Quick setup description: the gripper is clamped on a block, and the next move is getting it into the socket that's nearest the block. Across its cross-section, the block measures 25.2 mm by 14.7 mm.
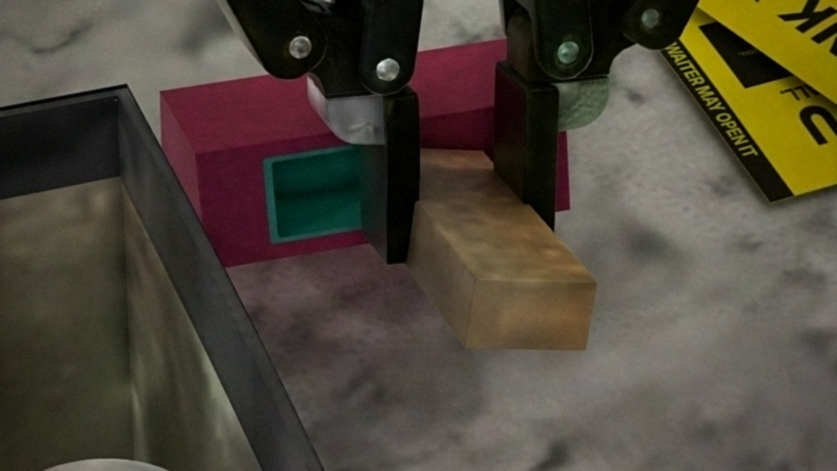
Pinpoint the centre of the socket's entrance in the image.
[338, 190]

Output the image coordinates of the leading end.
[423, 179]

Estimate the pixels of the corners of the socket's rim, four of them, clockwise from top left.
[271, 162], [398, 142], [403, 217], [278, 238]

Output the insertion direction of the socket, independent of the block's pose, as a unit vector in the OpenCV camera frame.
[-0.27, -0.36, 0.89]

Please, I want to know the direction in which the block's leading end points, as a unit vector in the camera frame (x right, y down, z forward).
[-0.27, -0.37, 0.89]

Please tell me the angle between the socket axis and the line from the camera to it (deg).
25

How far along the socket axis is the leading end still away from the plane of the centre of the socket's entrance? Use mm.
1 mm

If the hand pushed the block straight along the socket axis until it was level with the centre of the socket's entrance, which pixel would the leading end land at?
[423, 178]

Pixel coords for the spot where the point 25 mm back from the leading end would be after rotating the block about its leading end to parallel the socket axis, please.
[455, 220]

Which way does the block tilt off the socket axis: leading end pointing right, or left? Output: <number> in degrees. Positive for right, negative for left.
0

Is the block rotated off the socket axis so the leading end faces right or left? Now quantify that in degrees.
0°

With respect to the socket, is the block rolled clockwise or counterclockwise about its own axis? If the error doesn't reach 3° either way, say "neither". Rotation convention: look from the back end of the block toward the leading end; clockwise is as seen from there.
clockwise

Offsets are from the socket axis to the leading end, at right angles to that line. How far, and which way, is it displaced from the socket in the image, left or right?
19 mm right

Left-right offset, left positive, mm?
-19 mm

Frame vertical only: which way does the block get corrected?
Toward the bottom

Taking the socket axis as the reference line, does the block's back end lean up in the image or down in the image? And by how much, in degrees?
1° down

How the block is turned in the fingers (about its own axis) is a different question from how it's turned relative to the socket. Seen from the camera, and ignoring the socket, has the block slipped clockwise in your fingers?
Yes
